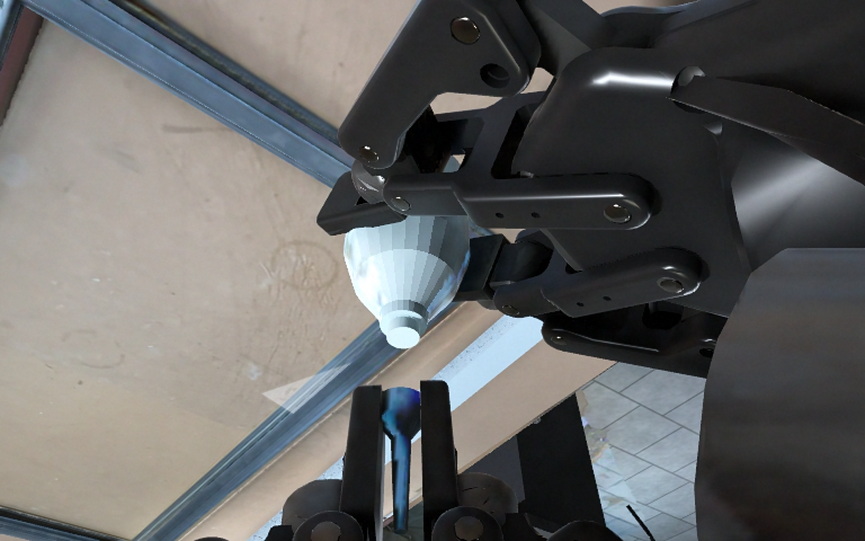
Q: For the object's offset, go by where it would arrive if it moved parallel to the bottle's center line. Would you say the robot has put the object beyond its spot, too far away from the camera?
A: No
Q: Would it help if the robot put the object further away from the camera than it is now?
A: Yes
